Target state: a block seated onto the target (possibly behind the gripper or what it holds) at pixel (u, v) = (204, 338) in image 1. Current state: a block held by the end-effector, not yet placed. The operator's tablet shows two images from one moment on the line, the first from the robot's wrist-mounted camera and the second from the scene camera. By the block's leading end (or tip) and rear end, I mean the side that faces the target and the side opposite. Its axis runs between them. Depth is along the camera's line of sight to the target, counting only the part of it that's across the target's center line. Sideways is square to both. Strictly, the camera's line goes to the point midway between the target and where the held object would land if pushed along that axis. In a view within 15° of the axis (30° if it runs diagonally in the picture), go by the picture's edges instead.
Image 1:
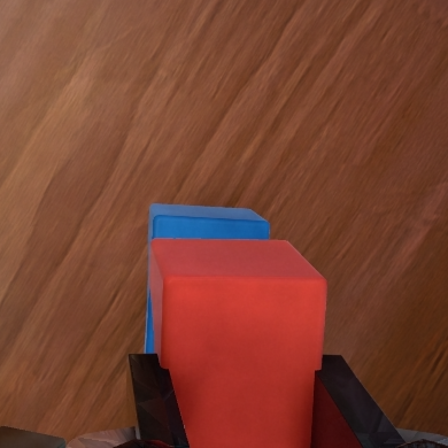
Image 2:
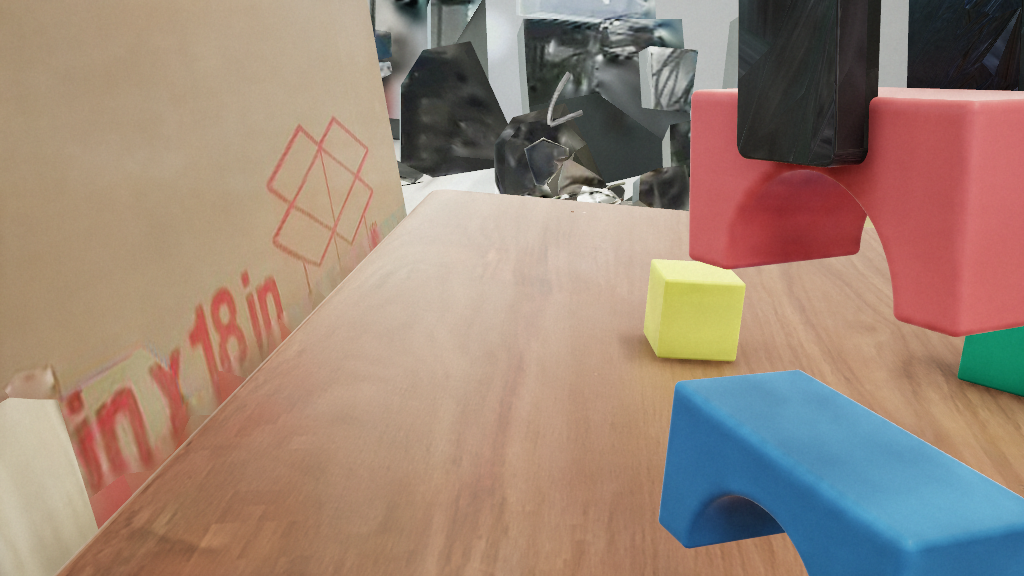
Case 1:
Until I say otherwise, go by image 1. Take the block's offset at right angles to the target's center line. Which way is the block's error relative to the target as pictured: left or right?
Left
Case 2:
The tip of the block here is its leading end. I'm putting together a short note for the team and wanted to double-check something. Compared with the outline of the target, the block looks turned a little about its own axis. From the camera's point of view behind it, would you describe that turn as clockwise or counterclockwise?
Counterclockwise
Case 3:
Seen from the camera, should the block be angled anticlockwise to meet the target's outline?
No
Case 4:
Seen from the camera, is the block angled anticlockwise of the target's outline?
Yes
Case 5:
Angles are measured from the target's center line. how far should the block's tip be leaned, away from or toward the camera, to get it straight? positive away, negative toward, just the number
+6°
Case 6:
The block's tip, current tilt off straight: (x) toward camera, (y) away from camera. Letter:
x
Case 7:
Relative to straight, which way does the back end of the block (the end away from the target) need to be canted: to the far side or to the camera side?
Camera side
